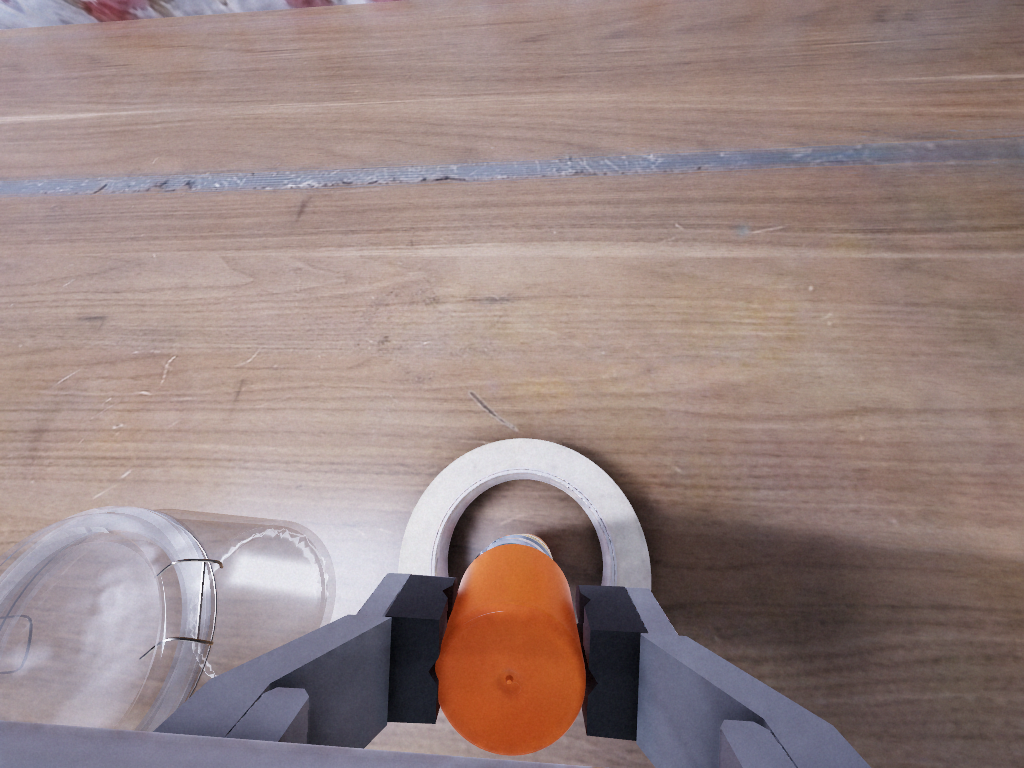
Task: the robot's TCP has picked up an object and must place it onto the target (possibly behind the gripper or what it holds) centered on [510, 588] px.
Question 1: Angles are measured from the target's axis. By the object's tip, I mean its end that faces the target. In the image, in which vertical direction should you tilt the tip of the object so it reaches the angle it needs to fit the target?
Down

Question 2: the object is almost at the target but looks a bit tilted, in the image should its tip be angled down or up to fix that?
its tip should be angled down.

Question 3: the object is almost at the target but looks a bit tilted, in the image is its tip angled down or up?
its tip is angled up.

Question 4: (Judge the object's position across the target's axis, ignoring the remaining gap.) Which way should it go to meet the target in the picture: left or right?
Left

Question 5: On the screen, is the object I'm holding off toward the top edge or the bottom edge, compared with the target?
bottom

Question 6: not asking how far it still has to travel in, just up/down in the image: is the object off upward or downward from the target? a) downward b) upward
a

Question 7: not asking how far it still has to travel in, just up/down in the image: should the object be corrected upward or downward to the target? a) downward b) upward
b

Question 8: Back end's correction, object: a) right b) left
b

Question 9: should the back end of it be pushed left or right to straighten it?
left
